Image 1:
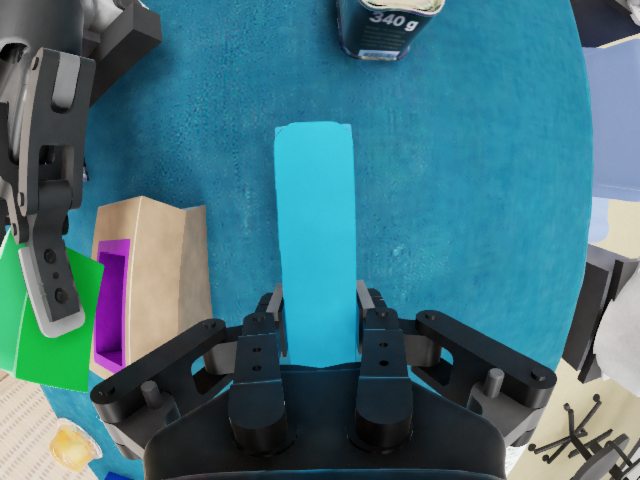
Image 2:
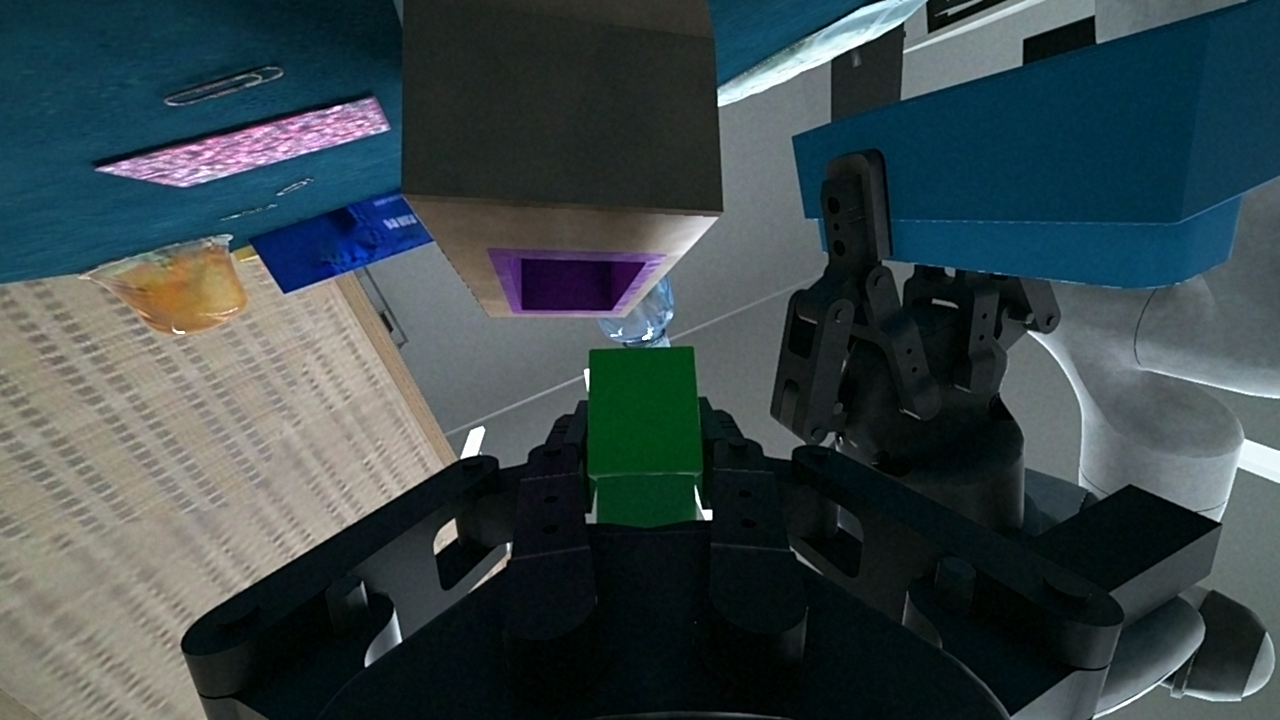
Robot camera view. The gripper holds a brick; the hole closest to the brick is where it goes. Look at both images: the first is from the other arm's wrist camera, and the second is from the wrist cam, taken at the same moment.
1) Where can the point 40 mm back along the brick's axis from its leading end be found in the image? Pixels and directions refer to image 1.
(10, 302)

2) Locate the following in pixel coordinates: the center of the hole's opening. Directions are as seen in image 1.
(108, 306)

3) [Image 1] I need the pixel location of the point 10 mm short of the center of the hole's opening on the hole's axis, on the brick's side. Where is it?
(94, 305)

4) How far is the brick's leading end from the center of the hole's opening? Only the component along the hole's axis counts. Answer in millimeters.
29.0 mm

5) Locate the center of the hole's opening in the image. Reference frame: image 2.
(572, 291)

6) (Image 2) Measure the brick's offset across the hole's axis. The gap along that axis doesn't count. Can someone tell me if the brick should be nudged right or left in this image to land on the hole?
It should be nudged left.

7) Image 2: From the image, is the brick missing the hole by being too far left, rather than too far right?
No

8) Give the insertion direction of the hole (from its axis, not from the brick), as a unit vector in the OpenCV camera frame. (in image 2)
[-0.03, -1.00, 0.08]

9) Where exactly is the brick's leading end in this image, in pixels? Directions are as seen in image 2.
(642, 378)

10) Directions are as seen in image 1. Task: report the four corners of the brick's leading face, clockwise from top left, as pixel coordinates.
(81, 274), (105, 264), (87, 393), (66, 385)

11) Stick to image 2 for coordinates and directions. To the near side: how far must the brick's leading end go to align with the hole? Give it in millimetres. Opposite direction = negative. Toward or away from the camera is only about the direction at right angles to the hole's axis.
+12.0

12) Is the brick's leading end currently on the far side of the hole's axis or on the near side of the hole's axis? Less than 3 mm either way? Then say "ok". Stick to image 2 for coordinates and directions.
Far side

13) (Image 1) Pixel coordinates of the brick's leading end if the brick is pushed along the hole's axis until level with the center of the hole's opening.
(127, 327)

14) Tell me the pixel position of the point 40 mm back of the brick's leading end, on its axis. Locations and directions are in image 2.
(645, 495)

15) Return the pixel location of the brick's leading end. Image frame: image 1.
(81, 327)

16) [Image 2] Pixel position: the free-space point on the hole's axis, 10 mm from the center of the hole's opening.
(572, 321)

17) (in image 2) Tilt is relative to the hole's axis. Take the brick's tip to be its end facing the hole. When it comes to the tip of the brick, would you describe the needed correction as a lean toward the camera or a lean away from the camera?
Toward

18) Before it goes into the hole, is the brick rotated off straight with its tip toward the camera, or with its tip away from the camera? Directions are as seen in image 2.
It's rotated with its tip away from the camera.

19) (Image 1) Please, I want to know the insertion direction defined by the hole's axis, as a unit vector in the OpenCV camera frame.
[0.37, 0.17, 0.91]

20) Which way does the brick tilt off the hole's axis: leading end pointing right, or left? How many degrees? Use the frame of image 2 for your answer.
Right, 1.2°

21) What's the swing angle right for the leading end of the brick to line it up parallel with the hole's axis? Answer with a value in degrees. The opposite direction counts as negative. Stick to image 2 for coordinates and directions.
-1.2

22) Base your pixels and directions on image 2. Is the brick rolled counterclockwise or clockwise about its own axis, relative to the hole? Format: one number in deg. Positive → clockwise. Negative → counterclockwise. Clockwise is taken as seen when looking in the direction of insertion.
-11.8

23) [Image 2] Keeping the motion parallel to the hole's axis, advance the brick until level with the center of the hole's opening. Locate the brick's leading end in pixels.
(639, 297)

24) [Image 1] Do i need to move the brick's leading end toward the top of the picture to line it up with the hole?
Yes

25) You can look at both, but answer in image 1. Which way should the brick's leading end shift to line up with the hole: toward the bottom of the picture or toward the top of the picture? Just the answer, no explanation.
Up
